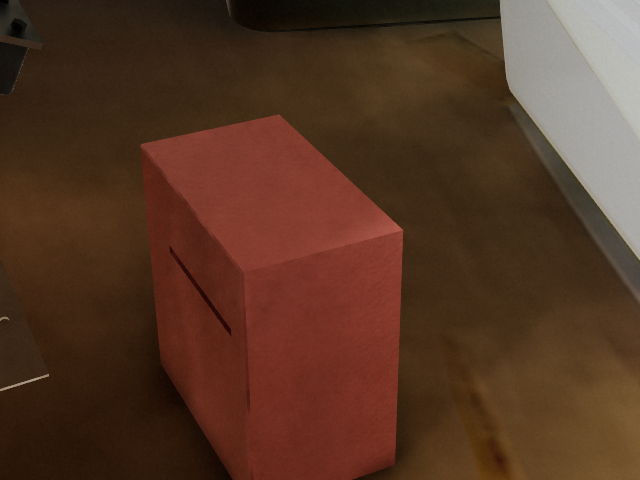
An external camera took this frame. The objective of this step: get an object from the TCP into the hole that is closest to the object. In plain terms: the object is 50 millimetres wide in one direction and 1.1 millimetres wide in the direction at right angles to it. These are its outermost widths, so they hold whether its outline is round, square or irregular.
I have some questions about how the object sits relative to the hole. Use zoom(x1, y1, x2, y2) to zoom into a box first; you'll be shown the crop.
zoom(0, 50, 390, 440)
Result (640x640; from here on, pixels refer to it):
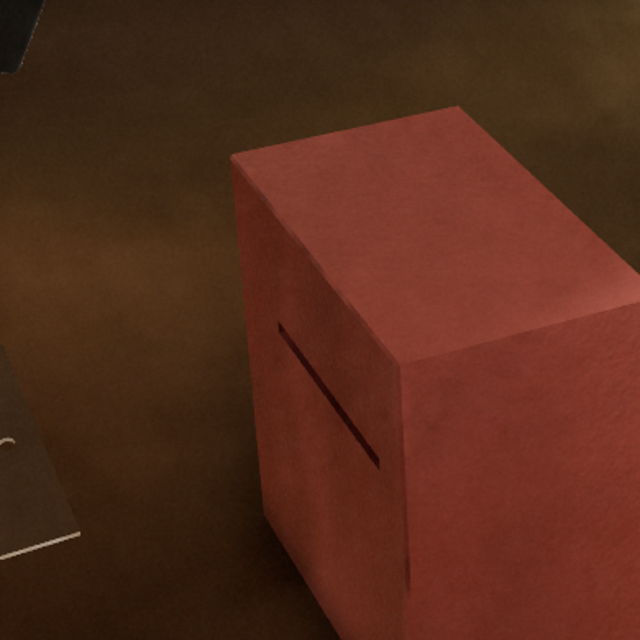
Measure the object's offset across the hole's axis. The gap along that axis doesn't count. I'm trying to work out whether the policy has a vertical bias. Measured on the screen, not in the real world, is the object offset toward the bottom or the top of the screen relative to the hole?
Top
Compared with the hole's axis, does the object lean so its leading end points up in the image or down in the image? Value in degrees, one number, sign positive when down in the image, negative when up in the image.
-1
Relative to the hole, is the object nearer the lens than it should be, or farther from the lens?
Farther
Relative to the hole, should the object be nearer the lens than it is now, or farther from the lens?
Nearer
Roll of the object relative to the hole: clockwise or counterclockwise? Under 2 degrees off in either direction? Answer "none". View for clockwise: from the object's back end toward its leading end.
clockwise
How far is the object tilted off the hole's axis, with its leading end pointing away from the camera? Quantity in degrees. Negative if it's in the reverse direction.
0
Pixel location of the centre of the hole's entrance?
[326, 392]
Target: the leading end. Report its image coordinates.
[40, 436]
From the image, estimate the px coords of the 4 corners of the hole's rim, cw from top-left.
[277, 319], [379, 458], [380, 472], [278, 332]
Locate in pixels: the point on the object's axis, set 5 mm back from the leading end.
[14, 443]
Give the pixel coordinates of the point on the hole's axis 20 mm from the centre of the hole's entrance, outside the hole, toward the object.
[223, 419]
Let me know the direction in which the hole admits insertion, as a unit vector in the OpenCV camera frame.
[0.90, -0.23, 0.37]
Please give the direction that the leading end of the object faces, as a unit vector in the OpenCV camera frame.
[0.89, -0.26, 0.38]
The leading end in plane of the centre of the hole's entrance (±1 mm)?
no
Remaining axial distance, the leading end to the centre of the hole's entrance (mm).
47 mm
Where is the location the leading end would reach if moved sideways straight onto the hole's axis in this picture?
[77, 458]
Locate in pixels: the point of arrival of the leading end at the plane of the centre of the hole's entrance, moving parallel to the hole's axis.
[267, 377]
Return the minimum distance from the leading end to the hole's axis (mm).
41 mm
